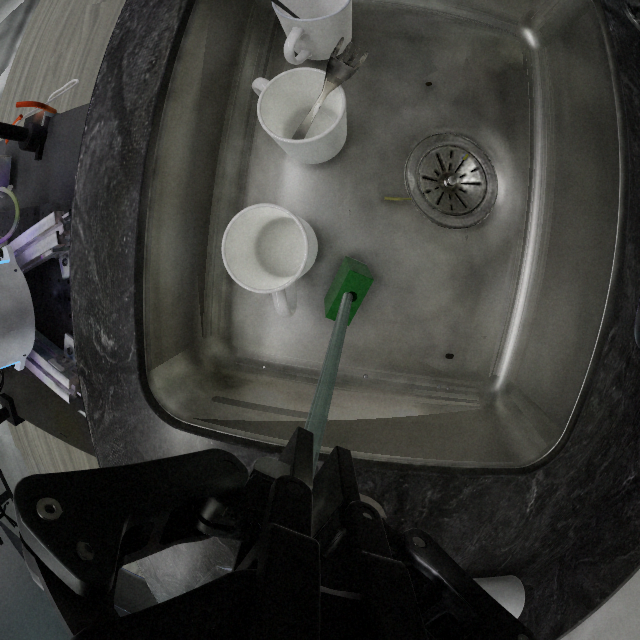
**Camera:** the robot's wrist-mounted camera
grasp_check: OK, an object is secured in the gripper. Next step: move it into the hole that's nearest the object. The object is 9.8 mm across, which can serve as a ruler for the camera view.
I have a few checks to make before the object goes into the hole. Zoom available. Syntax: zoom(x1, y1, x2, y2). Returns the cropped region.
zoom(300, 250, 400, 350)
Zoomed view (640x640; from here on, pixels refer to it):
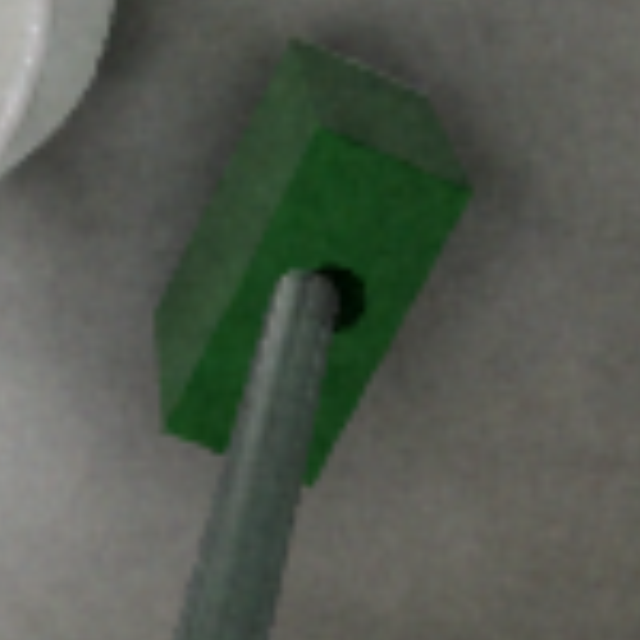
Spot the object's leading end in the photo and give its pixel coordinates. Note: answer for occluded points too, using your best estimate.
[304, 301]
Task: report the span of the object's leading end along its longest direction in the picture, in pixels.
67 px
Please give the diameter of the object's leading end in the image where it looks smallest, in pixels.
62 px
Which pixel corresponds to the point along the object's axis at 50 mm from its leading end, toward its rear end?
[268, 450]
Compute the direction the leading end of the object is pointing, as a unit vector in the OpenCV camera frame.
[0.17, -0.44, 0.88]
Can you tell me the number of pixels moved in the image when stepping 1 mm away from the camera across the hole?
6.1
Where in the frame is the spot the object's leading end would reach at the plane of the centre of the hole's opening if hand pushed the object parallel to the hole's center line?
[301, 288]
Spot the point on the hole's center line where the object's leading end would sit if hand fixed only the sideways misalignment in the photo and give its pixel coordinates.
[333, 311]
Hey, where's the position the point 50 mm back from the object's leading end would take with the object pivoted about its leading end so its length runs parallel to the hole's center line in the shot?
[343, 468]
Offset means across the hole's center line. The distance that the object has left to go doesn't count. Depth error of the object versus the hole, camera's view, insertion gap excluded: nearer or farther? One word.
nearer
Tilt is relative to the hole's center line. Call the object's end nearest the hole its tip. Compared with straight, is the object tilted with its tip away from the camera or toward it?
It's tilted with its tip away from the camera.
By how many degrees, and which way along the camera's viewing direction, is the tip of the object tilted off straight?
5° away from the camera
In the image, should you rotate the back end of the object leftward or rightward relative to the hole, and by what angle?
Rightward, 10°
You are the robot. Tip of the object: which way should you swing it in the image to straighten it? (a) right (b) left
b
